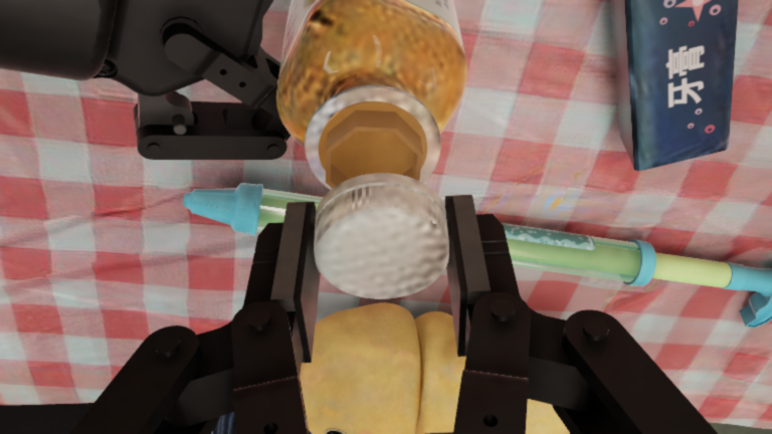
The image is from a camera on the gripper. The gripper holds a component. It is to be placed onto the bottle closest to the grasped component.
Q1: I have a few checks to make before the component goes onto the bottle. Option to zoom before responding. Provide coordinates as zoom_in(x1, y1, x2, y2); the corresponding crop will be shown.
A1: zoom_in(290, 40, 540, 290)
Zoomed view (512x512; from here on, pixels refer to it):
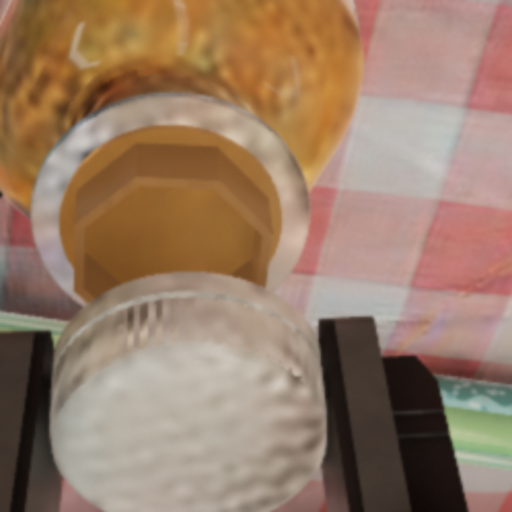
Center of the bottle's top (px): (172, 262)
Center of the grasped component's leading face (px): (187, 371)
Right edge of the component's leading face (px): (323, 367)
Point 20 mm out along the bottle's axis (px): (175, 348)
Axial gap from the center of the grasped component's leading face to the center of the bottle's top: 0.024 m
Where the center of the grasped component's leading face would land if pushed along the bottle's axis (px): (183, 265)
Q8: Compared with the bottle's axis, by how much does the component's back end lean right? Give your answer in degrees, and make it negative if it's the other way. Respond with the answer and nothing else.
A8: -1.1
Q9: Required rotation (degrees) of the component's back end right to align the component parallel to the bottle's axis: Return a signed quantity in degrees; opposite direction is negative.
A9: 1.1
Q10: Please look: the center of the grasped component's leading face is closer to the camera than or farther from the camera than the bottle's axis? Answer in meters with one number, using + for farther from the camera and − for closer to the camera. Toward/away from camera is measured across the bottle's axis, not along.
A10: 0.001
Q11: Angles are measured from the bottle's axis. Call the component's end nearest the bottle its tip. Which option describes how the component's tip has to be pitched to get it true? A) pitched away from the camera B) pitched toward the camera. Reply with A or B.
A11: A
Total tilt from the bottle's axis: 6.7 deg
